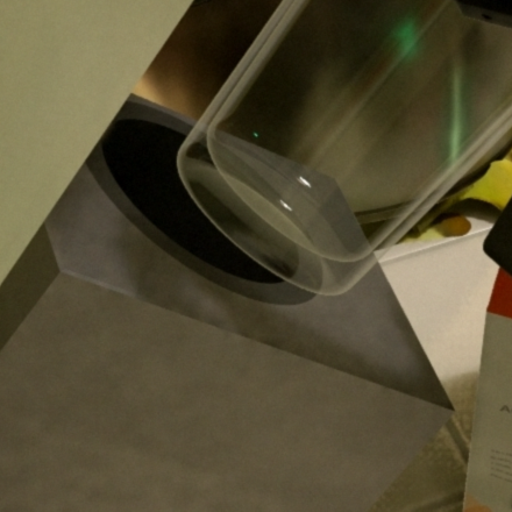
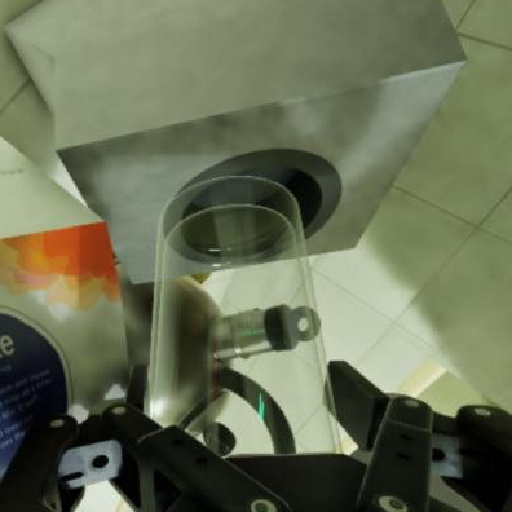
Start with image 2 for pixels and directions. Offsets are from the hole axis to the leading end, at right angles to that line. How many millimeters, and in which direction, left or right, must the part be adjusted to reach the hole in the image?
10.9 mm, right
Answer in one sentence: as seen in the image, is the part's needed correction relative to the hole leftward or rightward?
Its needed correction is rightward.
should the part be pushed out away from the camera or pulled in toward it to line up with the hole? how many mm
pushed out away from the camera, 16.3 mm
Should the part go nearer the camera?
No
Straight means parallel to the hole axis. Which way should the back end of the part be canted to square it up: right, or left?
It should be canted right.
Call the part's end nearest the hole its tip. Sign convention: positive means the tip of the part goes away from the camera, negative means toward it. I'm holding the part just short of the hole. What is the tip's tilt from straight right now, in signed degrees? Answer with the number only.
-4
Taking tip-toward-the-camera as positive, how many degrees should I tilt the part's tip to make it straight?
-4 degrees
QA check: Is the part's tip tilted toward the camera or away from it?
The tip is tilted 4° toward the camera.
